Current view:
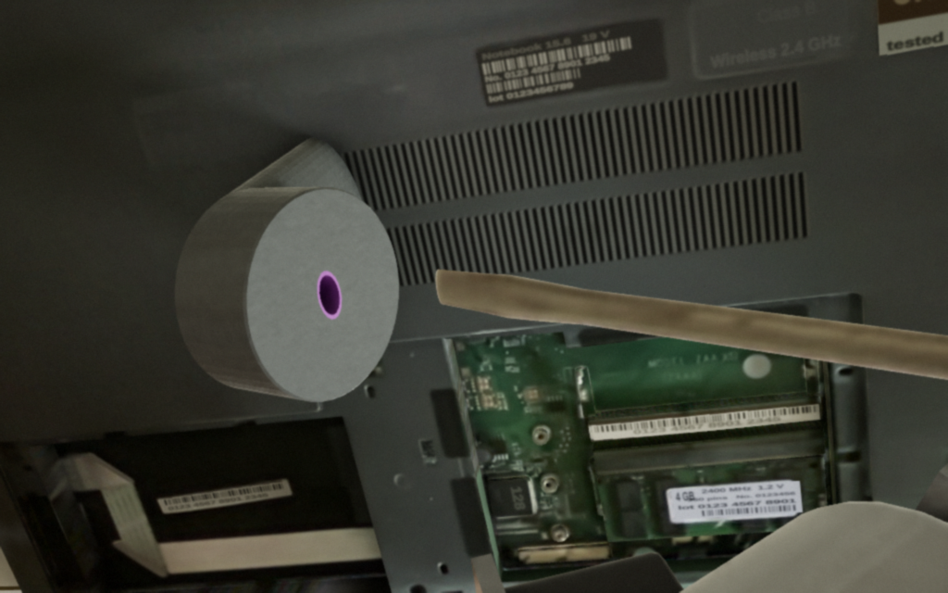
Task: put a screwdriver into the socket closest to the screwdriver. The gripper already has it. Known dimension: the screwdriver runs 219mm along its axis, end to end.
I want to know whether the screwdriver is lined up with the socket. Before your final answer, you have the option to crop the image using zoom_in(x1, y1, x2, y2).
zoom_in(290, 140, 590, 440)
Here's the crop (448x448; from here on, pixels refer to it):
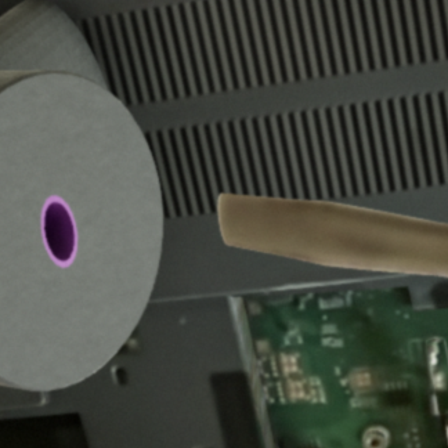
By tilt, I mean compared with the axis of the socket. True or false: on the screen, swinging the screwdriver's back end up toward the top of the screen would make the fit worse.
False
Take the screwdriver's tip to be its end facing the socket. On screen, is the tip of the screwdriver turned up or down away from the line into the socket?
up
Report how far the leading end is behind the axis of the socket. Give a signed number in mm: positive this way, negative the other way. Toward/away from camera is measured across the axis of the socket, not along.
-2.4
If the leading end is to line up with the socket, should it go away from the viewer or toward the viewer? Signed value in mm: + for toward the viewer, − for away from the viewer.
-2.4
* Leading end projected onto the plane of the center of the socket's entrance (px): (49, 207)
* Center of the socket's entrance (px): (59, 231)
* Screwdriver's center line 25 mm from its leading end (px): (384, 240)
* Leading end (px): (222, 219)
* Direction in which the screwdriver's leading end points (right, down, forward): [-0.84, -0.11, 0.53]
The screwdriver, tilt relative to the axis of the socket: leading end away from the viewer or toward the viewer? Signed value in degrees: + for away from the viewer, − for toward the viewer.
-4
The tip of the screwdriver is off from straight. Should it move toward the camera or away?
away
